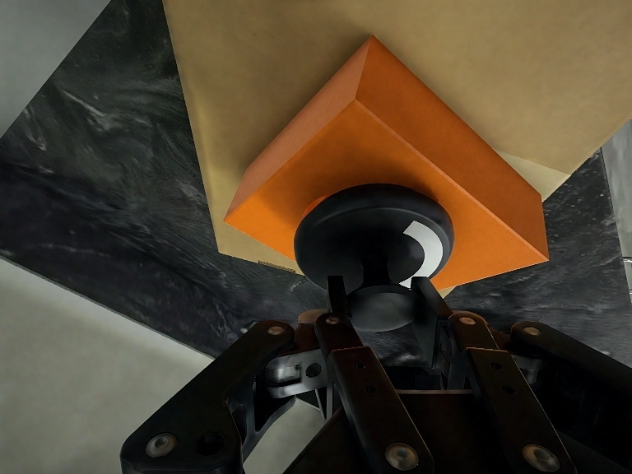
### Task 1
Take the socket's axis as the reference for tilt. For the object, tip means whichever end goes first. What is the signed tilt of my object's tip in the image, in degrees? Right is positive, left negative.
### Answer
-13.2°
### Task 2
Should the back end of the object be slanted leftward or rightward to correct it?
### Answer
It should be slanted leftward.
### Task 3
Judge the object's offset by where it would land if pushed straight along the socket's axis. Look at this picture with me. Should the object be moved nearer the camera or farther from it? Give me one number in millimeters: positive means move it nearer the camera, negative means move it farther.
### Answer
-18.1 mm
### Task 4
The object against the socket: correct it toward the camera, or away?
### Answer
away
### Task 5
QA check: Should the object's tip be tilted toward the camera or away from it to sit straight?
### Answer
The tip should be tilted 6.8° toward the camera.
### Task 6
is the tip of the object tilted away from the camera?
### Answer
yes
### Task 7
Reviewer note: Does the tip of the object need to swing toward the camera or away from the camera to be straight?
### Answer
The tip needs to swing 6.8° toward the camera.
